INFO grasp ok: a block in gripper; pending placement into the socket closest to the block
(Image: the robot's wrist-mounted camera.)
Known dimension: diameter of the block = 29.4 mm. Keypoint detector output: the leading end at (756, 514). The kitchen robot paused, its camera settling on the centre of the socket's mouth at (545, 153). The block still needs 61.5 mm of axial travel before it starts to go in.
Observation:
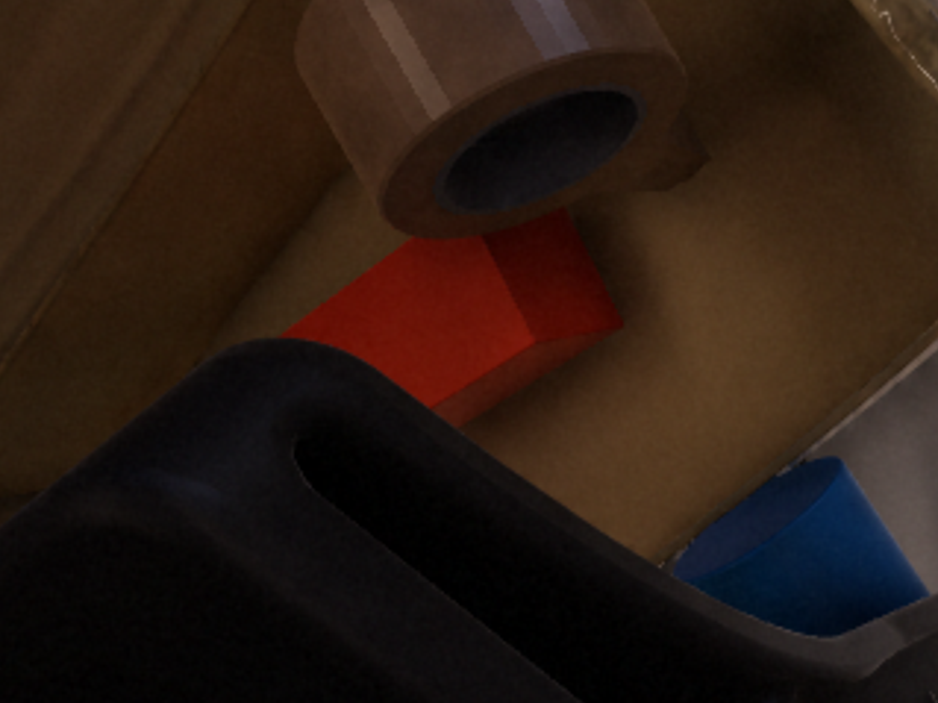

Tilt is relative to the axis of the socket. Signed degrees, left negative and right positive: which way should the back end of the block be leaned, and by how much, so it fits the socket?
-4°
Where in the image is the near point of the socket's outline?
(521, 112)
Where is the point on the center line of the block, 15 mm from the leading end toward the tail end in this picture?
(812, 596)
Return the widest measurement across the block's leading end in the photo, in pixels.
207
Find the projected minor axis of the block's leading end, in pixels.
49
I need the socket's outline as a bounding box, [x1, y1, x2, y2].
[444, 90, 636, 210]
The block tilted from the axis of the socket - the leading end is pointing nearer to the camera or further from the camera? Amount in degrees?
11 degrees nearer
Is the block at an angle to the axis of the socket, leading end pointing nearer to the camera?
yes
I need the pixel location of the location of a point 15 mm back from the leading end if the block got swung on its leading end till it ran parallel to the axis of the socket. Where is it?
(809, 605)
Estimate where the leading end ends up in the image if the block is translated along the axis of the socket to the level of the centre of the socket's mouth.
(546, 153)
